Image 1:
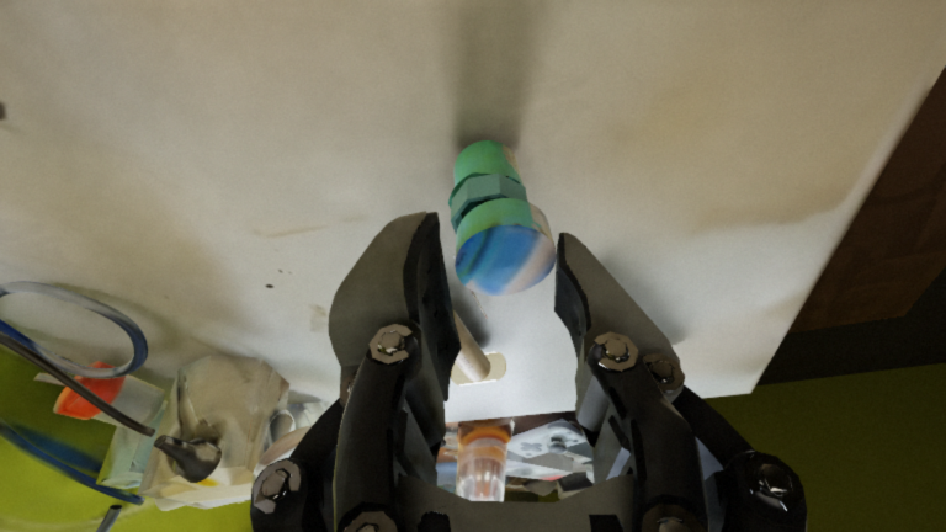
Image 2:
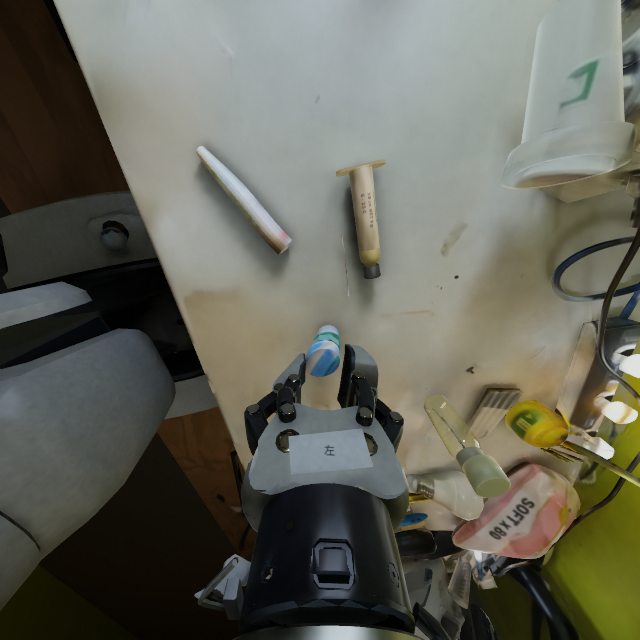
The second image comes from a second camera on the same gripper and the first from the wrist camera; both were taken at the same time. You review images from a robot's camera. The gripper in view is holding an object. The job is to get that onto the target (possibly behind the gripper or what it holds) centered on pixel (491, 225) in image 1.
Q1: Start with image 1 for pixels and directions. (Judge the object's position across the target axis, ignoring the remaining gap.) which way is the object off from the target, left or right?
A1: right

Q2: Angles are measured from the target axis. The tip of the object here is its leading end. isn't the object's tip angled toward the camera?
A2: no
